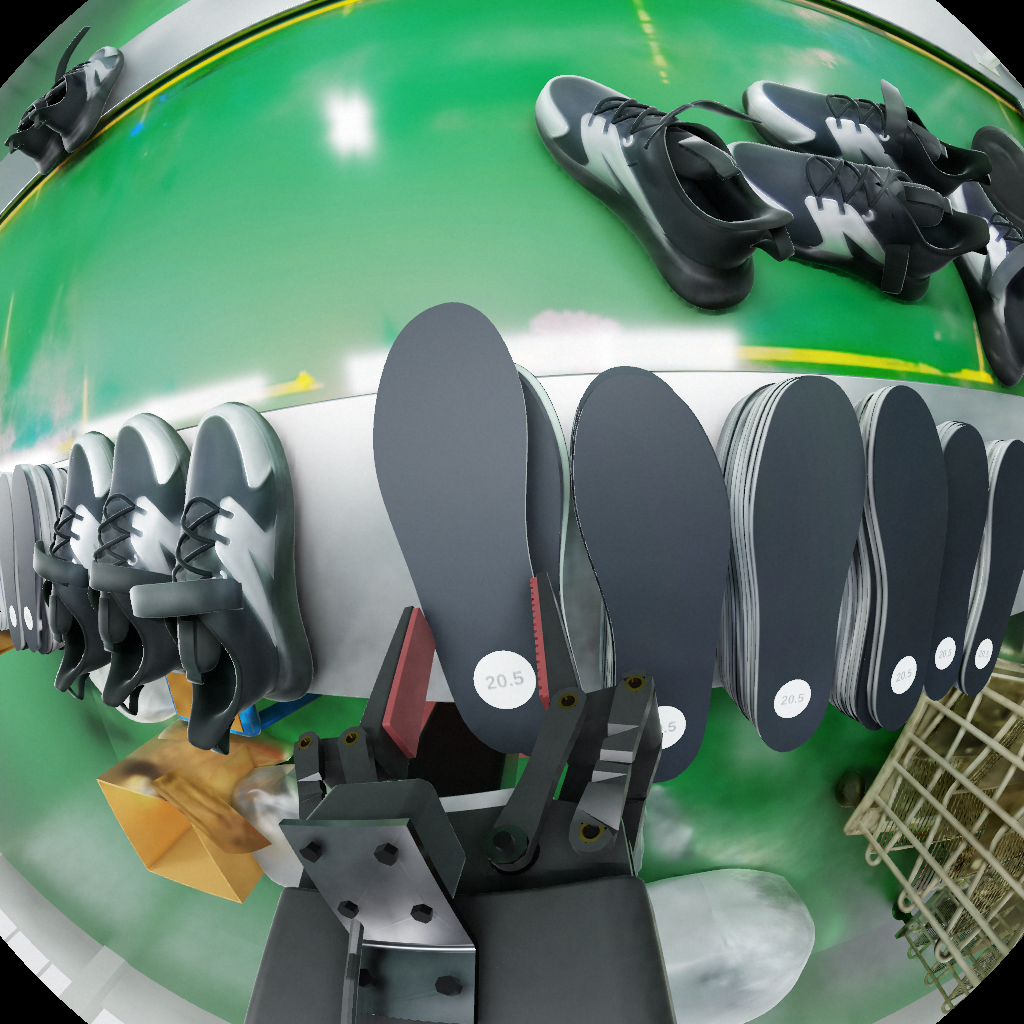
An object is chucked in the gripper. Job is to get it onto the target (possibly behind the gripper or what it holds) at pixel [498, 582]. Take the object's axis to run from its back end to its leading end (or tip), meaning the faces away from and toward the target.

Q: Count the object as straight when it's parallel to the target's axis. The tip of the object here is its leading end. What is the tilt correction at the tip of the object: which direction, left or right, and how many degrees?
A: Left, 2°
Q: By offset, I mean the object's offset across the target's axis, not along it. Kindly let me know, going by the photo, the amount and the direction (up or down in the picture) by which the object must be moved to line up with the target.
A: Down, 30.1 mm
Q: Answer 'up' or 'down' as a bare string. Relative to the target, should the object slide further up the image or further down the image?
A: down
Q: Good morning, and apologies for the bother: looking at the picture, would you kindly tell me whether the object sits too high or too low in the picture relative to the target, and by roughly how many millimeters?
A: Too high, by 30.1 mm
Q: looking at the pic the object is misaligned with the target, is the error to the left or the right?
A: to the left
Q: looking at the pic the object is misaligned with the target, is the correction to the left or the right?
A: to the right
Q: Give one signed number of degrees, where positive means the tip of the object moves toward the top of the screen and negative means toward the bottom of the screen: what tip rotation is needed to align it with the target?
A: 7
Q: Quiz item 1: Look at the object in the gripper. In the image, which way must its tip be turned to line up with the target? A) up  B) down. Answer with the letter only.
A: A
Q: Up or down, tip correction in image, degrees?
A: Up 7°
